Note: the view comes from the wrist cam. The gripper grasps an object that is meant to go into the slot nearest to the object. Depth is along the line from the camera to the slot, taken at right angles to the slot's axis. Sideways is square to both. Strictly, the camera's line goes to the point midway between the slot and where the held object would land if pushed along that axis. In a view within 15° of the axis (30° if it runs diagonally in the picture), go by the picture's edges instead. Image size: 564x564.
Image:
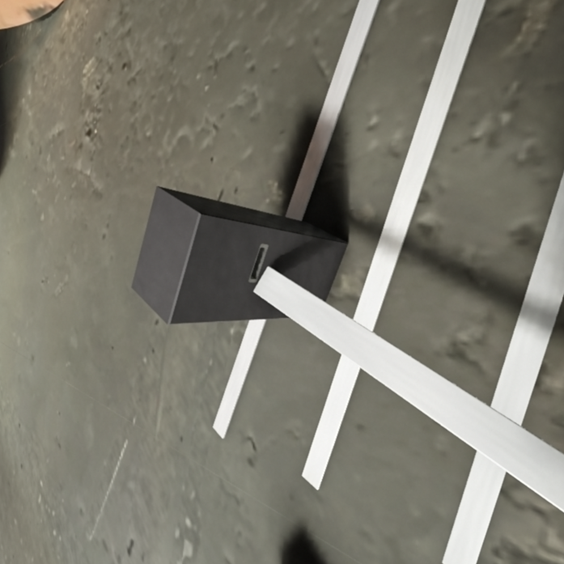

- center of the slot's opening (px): [258, 263]
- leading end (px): [261, 279]
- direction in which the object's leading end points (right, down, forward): [-0.74, -0.43, 0.52]
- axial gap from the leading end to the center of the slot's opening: 2.2 mm
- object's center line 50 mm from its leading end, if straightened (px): [334, 329]
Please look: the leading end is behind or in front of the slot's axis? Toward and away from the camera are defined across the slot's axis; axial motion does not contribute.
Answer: behind
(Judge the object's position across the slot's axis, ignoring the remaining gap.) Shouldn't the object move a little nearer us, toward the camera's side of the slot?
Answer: Yes
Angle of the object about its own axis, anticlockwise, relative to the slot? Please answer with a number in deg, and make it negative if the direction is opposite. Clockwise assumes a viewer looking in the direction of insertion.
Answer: -16
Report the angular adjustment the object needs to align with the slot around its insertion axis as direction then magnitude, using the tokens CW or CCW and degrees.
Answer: CCW 16
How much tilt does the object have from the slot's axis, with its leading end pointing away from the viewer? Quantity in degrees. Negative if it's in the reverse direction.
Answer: -2
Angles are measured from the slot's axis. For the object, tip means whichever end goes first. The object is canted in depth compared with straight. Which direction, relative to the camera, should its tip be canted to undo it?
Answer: Away from the camera
